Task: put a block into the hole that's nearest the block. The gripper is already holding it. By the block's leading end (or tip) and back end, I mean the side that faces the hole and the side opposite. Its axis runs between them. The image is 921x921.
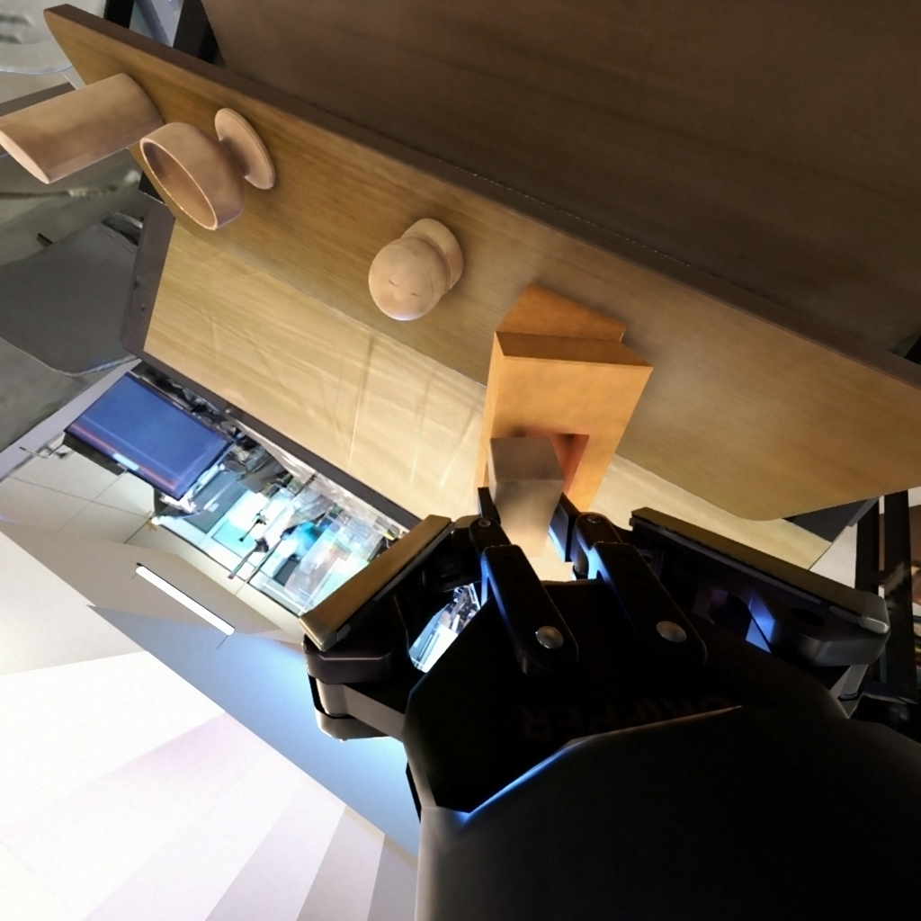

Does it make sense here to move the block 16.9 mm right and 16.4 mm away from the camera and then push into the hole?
Not yet. Swing the block's back end 6° towards the camera, pivoting on its leading end. Turn it 5° clockwise, as seen from its back end. Then make that move, and push it straight in.
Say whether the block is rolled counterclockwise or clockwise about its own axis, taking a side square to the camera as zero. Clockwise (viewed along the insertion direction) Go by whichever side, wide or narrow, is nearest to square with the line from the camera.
clockwise
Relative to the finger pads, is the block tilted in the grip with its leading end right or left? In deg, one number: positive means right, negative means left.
0
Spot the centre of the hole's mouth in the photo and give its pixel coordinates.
(544, 480)
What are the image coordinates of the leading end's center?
(512, 480)
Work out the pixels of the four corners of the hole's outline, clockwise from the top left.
(527, 430), (590, 434), (557, 519), (506, 517)
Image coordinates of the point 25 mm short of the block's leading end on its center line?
(520, 518)
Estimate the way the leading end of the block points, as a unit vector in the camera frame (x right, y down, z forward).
[-0.03, -0.68, 0.73]
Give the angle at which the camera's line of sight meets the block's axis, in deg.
48°
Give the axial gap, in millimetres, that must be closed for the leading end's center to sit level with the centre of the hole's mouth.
12.0 mm
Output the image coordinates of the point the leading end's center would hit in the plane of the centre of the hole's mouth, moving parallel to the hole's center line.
(509, 466)
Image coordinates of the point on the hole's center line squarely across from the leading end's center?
(548, 493)
